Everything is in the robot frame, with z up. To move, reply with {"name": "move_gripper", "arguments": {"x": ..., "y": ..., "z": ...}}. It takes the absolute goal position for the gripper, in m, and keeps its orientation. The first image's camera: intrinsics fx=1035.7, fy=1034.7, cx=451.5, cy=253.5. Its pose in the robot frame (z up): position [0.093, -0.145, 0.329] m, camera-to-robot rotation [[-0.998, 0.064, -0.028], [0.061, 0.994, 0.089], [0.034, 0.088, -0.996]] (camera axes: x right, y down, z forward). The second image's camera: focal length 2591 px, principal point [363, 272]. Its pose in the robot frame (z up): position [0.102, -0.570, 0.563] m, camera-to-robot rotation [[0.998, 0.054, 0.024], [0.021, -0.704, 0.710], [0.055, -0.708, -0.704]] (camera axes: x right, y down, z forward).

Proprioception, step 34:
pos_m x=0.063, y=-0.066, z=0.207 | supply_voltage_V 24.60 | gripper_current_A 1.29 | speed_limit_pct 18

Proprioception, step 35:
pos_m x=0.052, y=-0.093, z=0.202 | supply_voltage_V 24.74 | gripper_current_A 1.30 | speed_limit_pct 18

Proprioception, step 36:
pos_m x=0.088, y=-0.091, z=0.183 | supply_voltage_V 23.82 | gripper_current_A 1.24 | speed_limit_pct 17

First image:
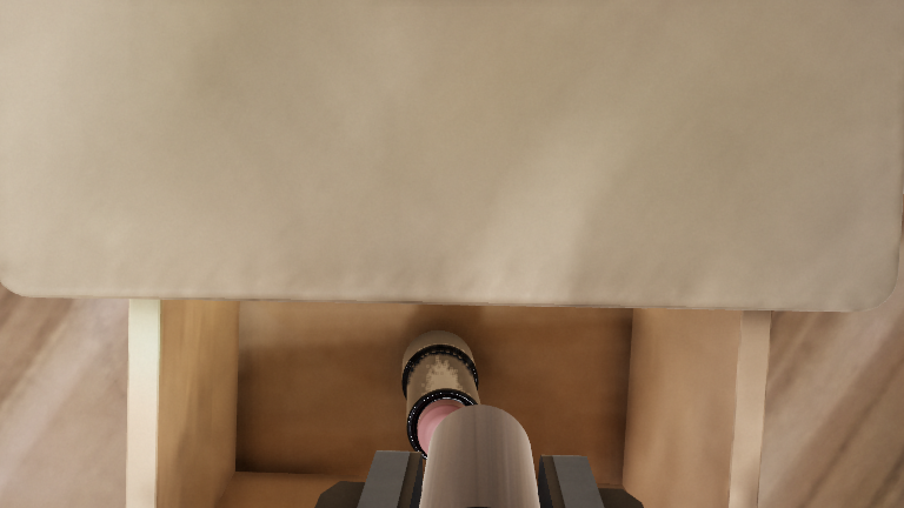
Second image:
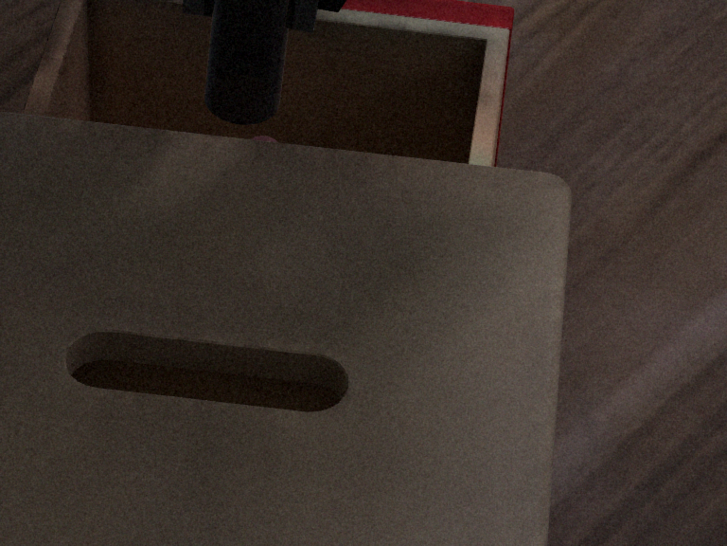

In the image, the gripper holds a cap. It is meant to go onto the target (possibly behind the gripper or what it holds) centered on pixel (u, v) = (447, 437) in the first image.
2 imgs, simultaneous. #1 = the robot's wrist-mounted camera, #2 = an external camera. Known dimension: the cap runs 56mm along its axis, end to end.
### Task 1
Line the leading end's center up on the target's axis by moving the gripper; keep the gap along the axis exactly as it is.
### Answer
{"name": "move_gripper", "arguments": {"x": 0.093, "y": -0.091, "z": 0.183}}
